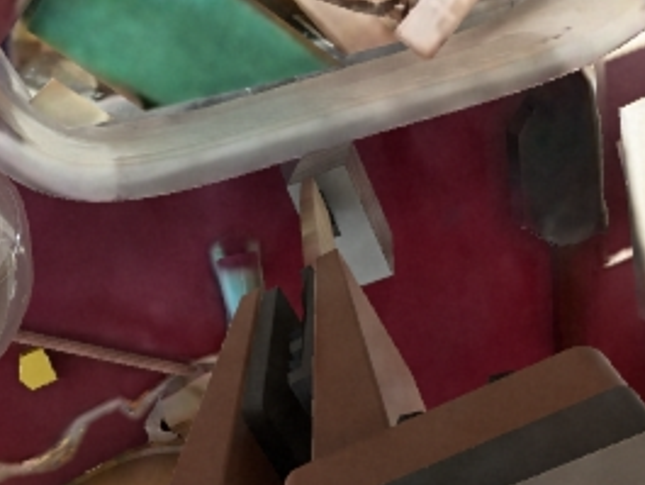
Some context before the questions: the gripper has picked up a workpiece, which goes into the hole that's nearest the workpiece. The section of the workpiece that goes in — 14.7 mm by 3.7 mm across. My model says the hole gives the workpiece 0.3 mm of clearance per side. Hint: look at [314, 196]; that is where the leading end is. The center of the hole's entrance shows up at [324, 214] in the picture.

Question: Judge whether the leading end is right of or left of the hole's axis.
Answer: left
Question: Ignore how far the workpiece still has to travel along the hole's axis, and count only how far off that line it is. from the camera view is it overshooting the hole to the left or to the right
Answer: to the left
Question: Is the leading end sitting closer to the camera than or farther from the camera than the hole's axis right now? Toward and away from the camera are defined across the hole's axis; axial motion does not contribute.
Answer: closer
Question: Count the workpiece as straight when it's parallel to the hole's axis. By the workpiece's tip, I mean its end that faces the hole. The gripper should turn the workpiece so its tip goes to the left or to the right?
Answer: So the tip goes to the right.
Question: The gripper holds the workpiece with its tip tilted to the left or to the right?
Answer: The tip is tilted to the left.
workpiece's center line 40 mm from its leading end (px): [318, 243]
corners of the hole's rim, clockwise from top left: [308, 194], [321, 189], [341, 235], [328, 240]
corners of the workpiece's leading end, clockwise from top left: [300, 180], [312, 175], [328, 213], [317, 217]
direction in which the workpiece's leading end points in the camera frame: [0.08, -0.22, 0.97]
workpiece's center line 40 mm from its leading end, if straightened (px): [298, 240]
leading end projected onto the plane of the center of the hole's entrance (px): [315, 194]
